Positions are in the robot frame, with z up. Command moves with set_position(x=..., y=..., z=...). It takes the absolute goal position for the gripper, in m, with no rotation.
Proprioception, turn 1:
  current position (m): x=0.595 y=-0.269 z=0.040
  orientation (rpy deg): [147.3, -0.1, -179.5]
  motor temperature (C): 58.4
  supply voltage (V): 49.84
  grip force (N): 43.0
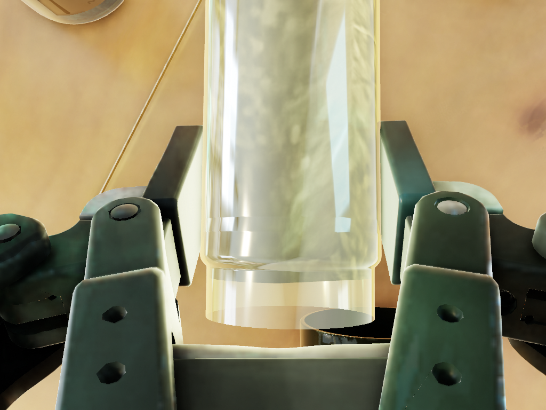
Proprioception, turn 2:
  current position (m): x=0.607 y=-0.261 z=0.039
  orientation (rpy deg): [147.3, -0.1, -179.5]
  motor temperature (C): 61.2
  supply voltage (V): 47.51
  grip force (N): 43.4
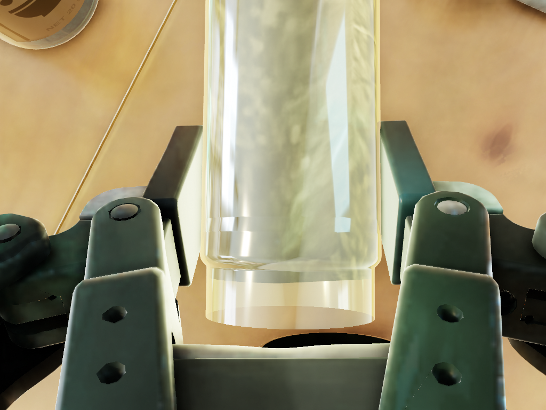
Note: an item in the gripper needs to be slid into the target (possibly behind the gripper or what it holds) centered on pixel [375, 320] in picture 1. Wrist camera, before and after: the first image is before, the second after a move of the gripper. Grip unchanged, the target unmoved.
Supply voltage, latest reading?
47.51 V

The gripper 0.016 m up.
set_position(x=0.607, y=-0.261, z=0.055)

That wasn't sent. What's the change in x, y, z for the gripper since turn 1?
x=0.012 y=0.008 z=-0.001
